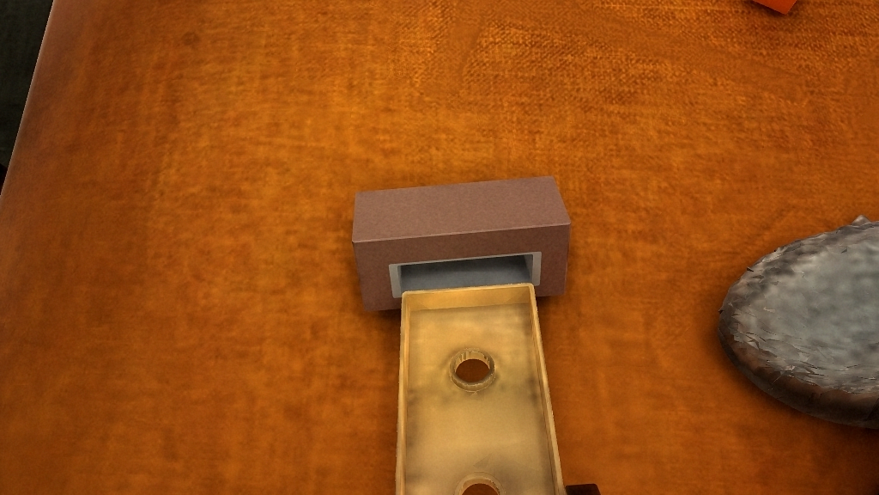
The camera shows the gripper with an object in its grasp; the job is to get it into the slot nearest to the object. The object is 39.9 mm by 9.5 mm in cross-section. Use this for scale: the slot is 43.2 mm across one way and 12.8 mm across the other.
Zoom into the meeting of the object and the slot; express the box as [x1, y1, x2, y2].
[240, 105, 630, 495]
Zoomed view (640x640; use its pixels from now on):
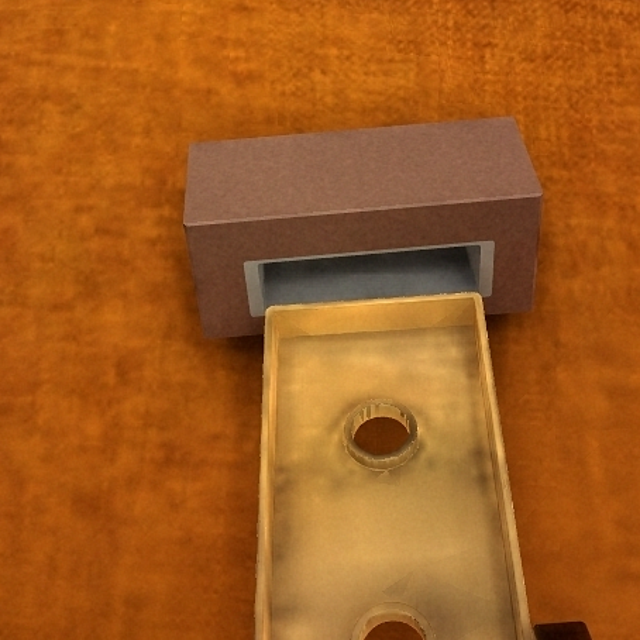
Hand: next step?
Tilt the object's tail end 4° to the right and 7° nearer to the camera, pivoting on its leading end. Turn it 2° clockwise, as seen from its tail end. Then push it straight in.
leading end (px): [373, 314]
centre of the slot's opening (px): [370, 279]
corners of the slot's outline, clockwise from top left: [257, 263], [480, 244], [478, 294], [263, 313]
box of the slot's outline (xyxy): [257, 244, 480, 313]
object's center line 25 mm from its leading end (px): [379, 426]
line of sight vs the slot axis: 41°
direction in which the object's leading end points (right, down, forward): [-0.01, -0.71, 0.70]
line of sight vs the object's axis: 50°
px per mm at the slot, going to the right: 5.1
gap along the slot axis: 10.5 mm
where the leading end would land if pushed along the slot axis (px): [368, 278]
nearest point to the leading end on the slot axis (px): [375, 315]
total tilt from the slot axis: 8°
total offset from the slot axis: 0.5 mm
